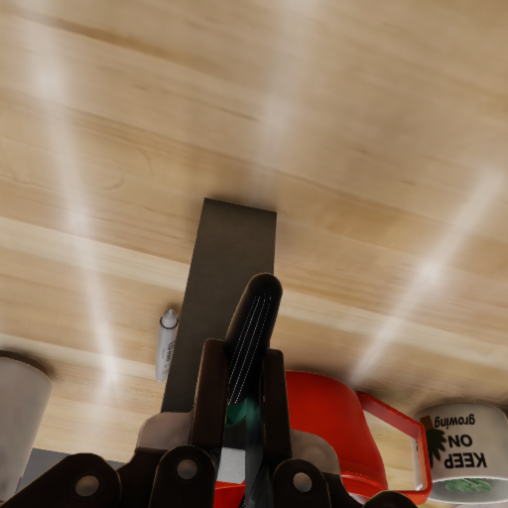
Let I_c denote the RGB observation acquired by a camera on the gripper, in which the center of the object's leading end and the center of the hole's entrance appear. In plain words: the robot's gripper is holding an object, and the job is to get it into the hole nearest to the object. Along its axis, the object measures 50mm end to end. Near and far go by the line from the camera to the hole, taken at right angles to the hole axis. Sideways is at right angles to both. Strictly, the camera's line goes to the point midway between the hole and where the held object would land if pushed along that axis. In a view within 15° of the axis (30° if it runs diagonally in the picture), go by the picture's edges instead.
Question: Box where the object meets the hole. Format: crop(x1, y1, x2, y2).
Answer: crop(130, 270, 300, 440)
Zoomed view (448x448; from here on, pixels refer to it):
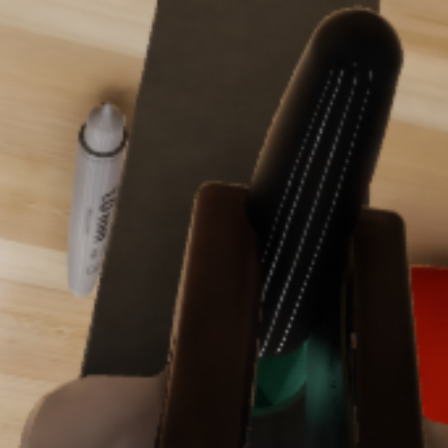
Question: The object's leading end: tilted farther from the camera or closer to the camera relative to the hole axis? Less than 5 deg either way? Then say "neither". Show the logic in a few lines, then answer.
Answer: Leading end at (266, 312)
50 mm back along its center line: (365, 25)
If it were straight, that would be at (365, 83)
The difference has a component of 56.1 px farther from the camera
At about 9.0 px/mm, that's 56.1 / 9.0 = 6.2 mm
Its tail end leans asin(6.2 / 50) = 7° that way, so its leading end points closer to the camera
Answer: closer
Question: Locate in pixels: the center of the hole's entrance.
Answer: (256, 345)
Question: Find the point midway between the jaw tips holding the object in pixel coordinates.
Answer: (286, 250)
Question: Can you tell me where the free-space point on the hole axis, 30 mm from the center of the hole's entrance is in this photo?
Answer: (303, 238)
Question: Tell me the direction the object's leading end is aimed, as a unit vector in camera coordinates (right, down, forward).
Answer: [-0.21, 0.72, 0.67]
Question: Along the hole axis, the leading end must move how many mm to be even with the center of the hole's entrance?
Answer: 10.3 mm
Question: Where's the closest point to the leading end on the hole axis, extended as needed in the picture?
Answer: (271, 312)
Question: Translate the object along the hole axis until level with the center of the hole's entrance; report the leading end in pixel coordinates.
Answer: (252, 344)
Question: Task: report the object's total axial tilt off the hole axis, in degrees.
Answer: 8
